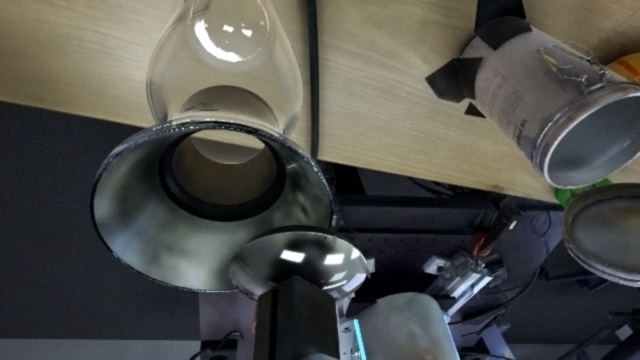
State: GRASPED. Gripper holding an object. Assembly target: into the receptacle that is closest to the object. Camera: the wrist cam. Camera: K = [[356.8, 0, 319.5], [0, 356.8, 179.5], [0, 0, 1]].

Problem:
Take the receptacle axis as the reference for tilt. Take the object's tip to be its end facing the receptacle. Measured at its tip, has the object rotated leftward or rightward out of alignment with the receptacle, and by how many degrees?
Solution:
Rightward, 6°
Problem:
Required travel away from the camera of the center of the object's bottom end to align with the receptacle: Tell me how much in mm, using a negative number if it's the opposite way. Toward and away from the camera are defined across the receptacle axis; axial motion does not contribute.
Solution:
-15.5
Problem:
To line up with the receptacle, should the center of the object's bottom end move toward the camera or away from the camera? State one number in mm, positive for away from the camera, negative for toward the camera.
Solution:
-15.5
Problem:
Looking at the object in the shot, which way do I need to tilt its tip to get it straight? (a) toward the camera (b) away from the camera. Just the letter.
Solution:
b
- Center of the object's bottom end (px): (298, 258)
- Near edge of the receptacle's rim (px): (206, 128)
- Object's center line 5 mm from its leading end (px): (298, 269)
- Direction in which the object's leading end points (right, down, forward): [-0.04, -0.68, 0.73]
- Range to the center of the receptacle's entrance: 13.3 cm
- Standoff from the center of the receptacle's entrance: 5.4 mm
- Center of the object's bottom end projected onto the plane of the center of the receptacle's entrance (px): (297, 248)
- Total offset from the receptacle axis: 32.4 mm
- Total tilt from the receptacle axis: 8 deg
